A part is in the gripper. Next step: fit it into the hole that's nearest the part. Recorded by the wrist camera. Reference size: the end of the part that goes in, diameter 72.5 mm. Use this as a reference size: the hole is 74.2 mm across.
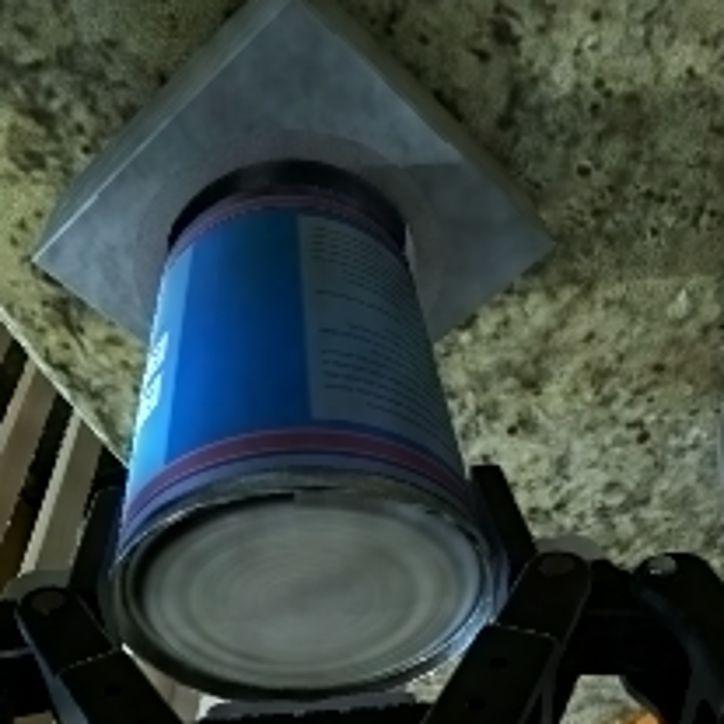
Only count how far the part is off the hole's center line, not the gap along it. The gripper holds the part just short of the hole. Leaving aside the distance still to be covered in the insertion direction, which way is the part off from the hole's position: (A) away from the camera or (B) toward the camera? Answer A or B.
A
